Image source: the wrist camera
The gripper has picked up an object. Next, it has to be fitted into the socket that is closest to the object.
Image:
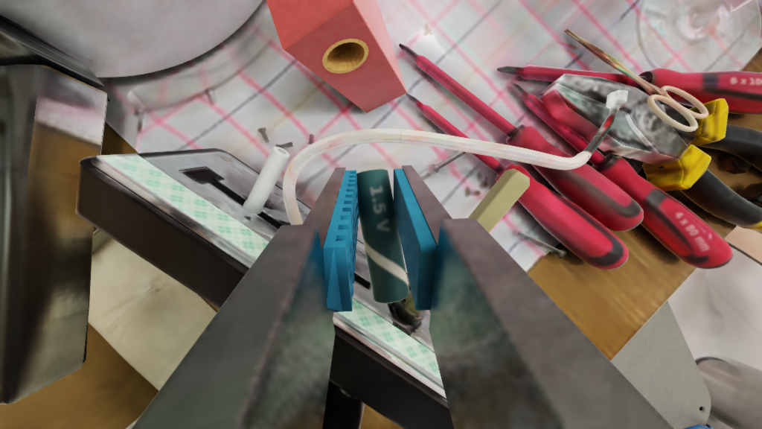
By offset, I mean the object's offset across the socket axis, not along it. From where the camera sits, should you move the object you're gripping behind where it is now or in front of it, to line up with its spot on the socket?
Behind

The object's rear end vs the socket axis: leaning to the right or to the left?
Left

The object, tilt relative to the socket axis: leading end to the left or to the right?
Right

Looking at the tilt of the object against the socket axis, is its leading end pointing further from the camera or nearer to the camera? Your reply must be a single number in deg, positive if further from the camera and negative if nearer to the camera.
1
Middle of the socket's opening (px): [345, 57]
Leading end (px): [369, 173]
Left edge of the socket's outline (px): [327, 64]
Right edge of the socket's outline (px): [364, 50]
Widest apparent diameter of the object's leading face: 37 px
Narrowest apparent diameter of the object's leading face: 7 px
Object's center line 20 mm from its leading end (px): [379, 226]
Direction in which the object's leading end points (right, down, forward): [-0.18, -0.98, 0.01]
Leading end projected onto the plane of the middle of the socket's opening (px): [332, 58]
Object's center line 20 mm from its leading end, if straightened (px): [386, 224]
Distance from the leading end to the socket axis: 5.3 mm
